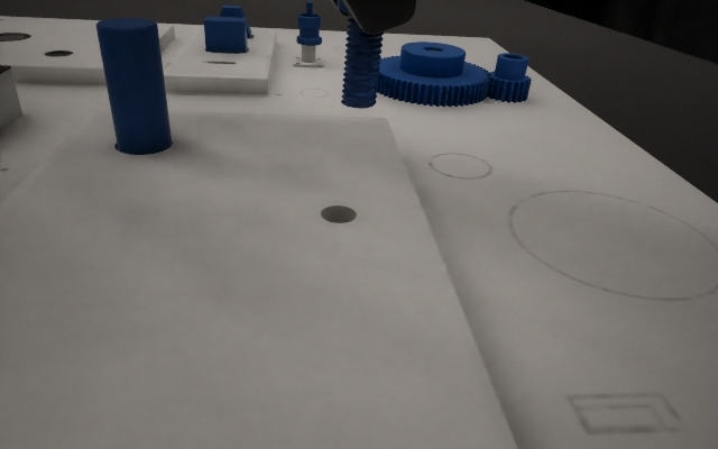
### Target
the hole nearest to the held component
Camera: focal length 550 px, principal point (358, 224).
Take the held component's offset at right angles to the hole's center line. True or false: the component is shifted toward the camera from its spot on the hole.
False

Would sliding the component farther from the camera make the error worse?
Yes

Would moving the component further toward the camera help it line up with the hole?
Yes

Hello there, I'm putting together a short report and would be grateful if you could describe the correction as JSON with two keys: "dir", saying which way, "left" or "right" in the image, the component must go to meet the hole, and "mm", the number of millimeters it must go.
{"dir": "left", "mm": 3.4}

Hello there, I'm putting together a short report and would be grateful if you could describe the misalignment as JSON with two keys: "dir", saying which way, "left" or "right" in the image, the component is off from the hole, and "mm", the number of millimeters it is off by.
{"dir": "right", "mm": 3.4}
